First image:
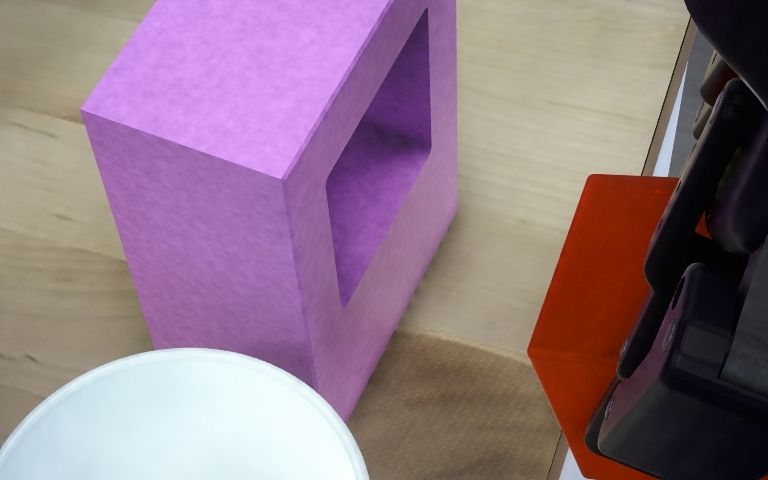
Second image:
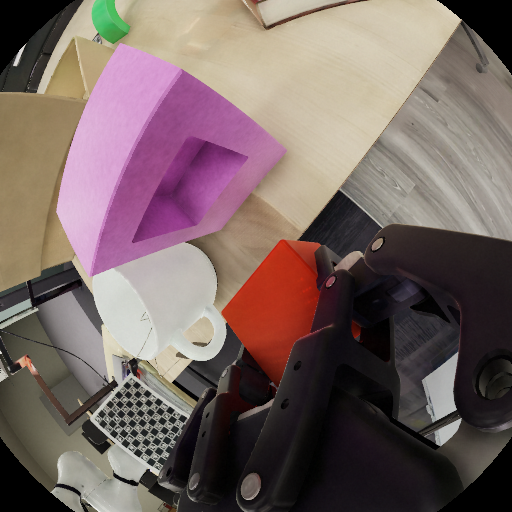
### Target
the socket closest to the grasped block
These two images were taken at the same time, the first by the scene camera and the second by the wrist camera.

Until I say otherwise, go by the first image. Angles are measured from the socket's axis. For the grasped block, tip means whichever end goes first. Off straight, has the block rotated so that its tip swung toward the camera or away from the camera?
Away from the camera
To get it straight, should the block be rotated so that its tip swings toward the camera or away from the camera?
Toward the camera
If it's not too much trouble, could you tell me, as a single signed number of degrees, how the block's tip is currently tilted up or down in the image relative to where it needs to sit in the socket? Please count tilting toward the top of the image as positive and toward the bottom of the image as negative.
-15°
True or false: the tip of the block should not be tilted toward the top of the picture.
False
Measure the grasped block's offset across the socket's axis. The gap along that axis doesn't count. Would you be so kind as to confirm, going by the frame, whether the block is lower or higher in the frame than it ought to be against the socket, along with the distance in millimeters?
Lower, 21.1 mm
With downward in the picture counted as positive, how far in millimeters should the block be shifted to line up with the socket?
-21.1 mm
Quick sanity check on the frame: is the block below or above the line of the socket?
Below
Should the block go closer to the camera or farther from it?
Closer
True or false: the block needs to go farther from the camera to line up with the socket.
False
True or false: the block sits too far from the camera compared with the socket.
True
